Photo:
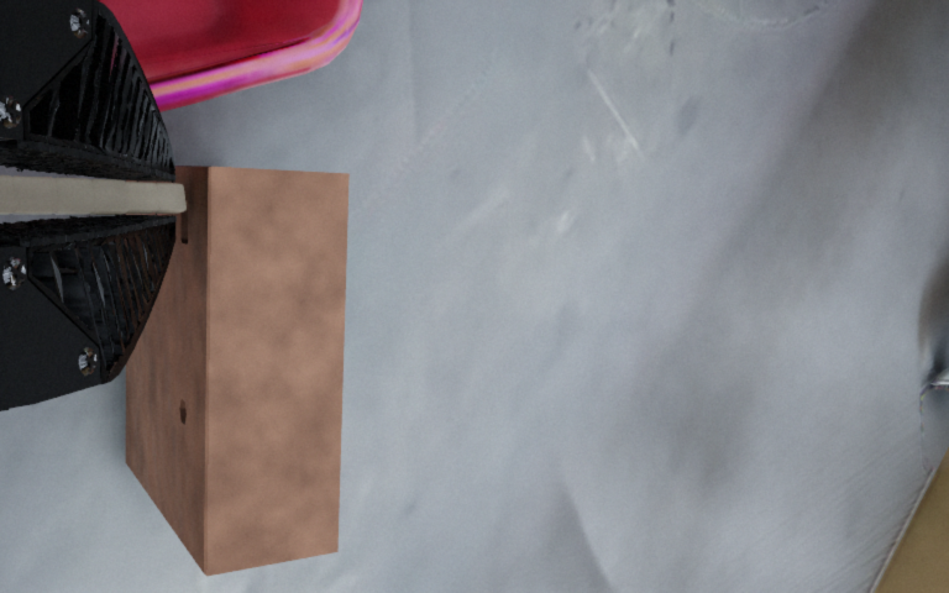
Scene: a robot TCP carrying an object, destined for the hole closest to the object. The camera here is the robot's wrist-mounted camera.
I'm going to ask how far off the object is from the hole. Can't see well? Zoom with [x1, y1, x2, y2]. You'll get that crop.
[30, 110, 220, 300]
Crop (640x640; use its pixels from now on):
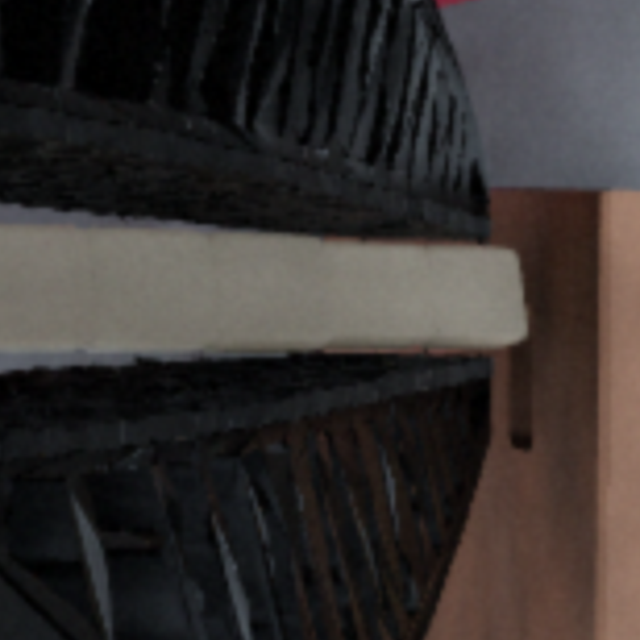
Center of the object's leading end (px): [512, 298]

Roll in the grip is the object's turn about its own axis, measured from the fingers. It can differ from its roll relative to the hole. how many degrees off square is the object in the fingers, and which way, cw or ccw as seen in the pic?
12° ccw

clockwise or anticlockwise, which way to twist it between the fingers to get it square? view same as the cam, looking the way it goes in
clockwise
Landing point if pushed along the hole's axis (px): [531, 299]
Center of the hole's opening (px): [521, 376]

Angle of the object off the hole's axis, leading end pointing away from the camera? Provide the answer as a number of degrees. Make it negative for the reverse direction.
18

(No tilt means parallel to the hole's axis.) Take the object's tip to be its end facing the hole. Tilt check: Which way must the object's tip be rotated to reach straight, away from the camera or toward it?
The tip must be rotated 18° toward the camera.

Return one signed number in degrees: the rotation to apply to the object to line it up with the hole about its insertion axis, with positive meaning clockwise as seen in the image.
14

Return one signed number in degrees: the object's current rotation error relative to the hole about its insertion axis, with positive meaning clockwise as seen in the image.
-14

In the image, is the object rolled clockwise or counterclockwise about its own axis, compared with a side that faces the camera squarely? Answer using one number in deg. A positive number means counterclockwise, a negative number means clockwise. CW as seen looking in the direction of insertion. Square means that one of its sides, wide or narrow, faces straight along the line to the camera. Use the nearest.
12

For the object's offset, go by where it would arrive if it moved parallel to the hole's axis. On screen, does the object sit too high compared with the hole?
Yes

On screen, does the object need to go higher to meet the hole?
No

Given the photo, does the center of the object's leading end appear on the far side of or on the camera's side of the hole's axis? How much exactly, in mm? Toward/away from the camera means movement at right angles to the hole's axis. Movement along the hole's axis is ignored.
Camera's side, 3 mm

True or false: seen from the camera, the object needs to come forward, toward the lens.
False
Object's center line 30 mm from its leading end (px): [67, 289]
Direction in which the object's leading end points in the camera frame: [0.65, -0.06, 0.76]

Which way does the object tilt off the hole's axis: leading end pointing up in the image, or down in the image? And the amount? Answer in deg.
Up, 1 deg
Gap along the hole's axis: 1 mm
